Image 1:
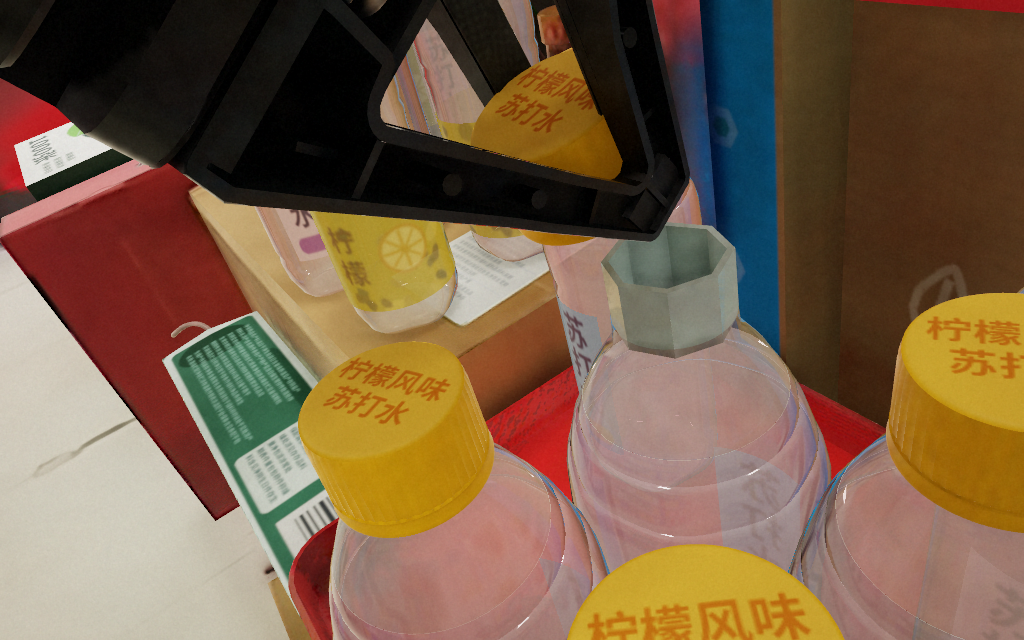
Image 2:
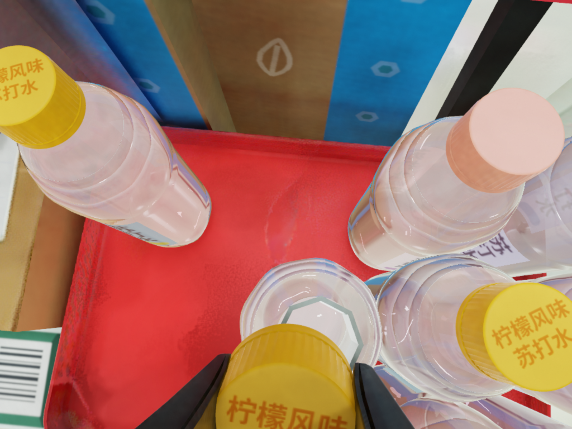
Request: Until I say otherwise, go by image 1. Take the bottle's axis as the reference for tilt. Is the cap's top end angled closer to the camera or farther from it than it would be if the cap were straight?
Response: It's angled closer to the camera.
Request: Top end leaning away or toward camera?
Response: toward
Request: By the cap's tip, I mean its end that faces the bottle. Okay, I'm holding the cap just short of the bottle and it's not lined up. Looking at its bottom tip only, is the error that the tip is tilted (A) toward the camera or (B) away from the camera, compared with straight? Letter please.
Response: B
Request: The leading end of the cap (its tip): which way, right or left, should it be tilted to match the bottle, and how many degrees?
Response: Left, 14°
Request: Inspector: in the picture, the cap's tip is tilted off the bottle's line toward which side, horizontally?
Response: Right
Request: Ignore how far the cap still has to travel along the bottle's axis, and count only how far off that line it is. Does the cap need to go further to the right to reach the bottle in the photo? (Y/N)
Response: Y
